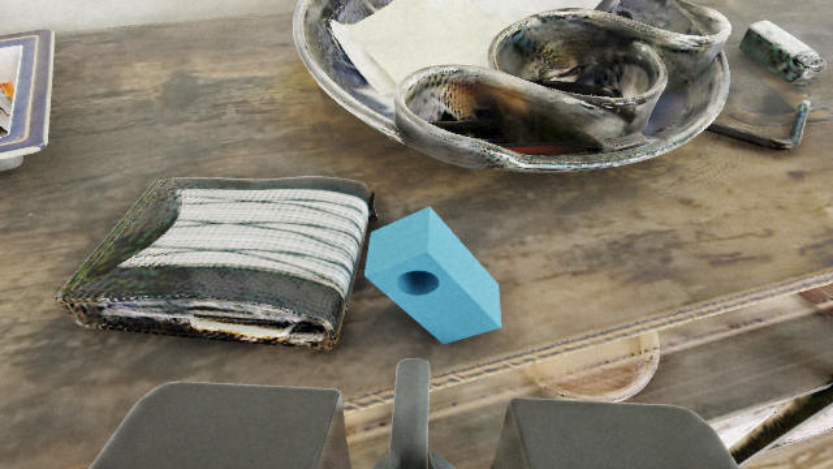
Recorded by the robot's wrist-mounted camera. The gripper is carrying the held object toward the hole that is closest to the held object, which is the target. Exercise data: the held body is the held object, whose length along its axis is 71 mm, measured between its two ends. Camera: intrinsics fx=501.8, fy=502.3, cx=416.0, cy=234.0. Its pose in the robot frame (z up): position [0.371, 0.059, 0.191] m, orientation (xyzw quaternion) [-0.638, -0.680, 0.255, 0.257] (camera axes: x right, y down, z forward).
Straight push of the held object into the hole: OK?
Not yet. Tilt the held object's rear end 9 degrees toward the camera, pivoting on its leading end. Move the held object 6.7 mm toward the camera. Then push it straight in.
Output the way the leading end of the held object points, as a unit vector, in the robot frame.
[-0.99, 0.00, 0.16]
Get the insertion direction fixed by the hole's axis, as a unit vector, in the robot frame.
[-1.00, 0.00, 0.00]
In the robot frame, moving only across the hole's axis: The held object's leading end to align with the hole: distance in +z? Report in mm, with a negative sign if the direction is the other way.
6.7
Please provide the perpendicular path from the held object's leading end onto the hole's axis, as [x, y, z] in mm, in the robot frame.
[0.0, -0.3, 6.7]
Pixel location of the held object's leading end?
x=413, y=361
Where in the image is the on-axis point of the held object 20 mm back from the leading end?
x=410, y=422
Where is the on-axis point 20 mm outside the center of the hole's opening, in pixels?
x=414, y=330
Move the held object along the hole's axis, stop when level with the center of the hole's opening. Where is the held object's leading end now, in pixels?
x=418, y=293
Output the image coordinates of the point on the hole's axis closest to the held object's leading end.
x=413, y=351
